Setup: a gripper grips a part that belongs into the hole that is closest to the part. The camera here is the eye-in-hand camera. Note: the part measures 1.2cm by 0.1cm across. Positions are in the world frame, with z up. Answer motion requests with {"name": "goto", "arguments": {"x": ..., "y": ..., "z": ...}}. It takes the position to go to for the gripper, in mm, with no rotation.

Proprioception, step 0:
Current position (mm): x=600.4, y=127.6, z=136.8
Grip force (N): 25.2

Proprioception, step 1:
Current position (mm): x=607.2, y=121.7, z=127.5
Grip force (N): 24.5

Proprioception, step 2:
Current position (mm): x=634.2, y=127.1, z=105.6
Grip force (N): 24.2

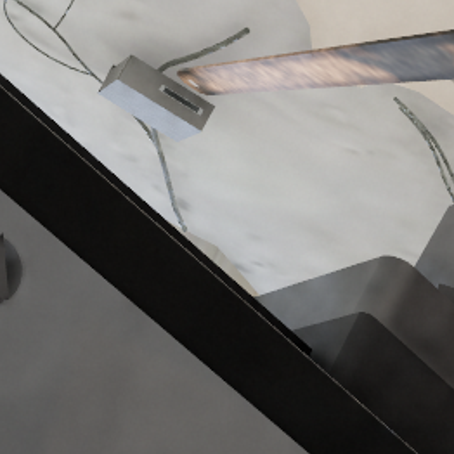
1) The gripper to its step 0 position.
{"name": "goto", "arguments": {"x": 600.4, "y": 127.6, "z": 136.8}}

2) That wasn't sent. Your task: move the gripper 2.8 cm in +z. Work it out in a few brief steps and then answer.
Now at x=634.2, y=127.1, z=105.6
Move by x=0.0, y=0.0, z=28.0
x: 634.2 + 0.0 = 634.2
y: 127.1 + 0.0 = 127.1
z: 105.6 + 28.0 = 133.6
Final answer: {"name": "goto", "arguments": {"x": 634.2, "y": 127.1, "z": 133.6}}
